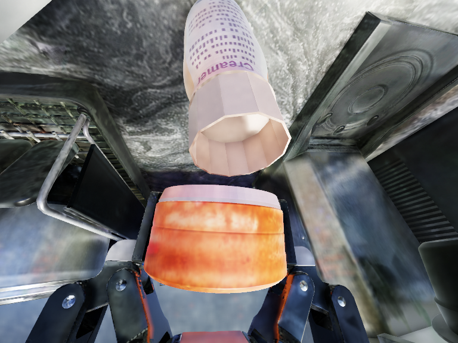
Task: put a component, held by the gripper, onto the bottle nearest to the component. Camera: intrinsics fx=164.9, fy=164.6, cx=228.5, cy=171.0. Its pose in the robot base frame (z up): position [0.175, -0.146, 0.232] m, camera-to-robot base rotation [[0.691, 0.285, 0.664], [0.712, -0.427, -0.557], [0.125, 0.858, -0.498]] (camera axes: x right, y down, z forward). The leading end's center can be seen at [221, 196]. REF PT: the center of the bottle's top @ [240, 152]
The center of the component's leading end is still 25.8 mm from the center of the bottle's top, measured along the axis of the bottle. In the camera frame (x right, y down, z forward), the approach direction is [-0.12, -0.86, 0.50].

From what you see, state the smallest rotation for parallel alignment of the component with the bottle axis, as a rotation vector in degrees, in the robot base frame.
[-17, -3, 0]
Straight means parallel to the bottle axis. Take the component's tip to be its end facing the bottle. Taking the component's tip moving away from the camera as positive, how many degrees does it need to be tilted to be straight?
13°
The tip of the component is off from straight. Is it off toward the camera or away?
toward
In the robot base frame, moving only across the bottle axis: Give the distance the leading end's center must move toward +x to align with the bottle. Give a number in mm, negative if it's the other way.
5
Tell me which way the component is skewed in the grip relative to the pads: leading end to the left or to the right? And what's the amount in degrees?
0°
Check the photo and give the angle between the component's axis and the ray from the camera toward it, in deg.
82
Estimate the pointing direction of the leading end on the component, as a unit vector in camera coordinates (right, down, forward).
[0.05, -0.96, 0.29]
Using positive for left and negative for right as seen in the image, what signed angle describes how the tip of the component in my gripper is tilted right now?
-11°
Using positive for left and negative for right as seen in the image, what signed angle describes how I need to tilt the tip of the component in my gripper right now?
11°
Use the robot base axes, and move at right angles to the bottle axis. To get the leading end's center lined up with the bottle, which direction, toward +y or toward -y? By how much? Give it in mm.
17 mm +y
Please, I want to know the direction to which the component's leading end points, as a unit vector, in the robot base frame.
[-0.05, 0.28, -0.96]
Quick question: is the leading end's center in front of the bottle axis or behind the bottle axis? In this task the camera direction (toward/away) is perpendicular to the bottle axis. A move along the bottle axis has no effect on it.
Behind
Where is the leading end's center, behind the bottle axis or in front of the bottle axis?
Behind
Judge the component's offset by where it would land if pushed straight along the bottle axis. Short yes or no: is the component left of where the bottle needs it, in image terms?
Yes
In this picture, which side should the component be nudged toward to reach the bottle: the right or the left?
It should be nudged toward the right.
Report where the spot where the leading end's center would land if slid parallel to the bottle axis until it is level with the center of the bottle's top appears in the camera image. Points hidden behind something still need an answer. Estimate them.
[217, 161]
